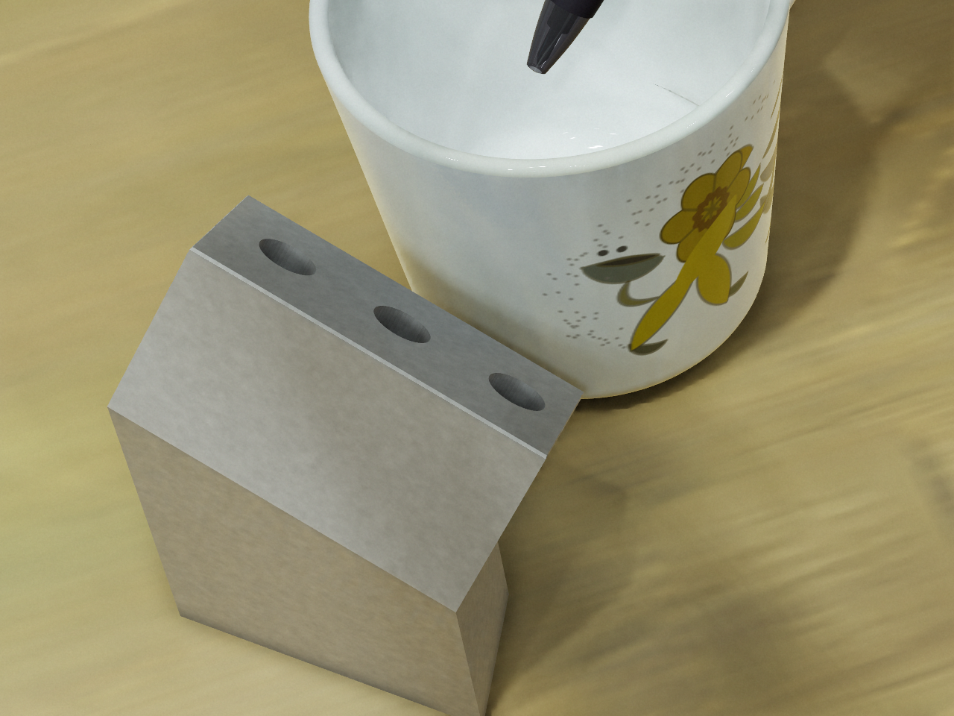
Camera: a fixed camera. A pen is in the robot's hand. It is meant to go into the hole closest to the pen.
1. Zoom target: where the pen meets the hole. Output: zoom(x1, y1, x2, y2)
zoom(150, 0, 700, 550)
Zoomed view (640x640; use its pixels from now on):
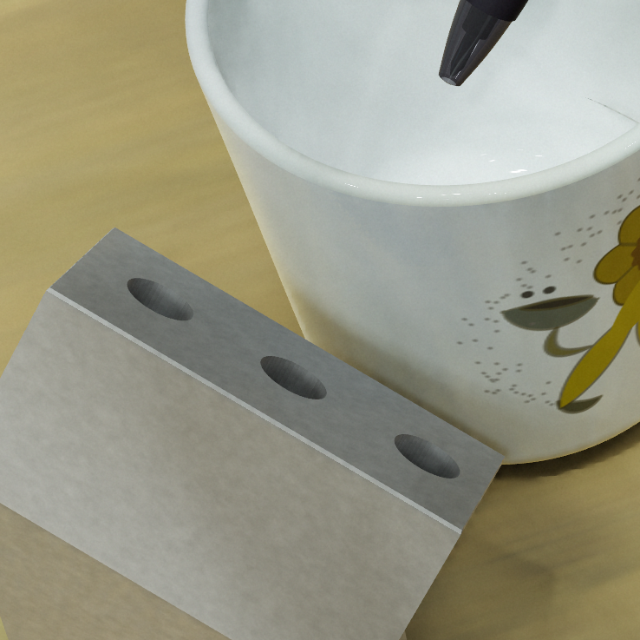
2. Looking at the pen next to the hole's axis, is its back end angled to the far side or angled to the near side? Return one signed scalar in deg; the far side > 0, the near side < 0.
-1
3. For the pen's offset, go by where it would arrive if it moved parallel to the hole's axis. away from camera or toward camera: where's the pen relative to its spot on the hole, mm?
away from camera, 3.4 mm
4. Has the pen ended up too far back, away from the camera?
Yes
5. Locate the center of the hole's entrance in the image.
(293, 377)
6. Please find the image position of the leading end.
(448, 81)
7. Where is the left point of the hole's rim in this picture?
(261, 359)
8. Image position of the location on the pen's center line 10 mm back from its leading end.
(477, 27)
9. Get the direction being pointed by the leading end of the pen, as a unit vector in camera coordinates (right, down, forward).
[-0.44, 0.82, 0.38]
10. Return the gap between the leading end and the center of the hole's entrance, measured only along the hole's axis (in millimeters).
55.5 mm
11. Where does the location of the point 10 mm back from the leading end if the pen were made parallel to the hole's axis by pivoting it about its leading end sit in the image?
(478, 27)
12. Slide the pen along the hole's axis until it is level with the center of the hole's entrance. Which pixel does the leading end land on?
(289, 366)
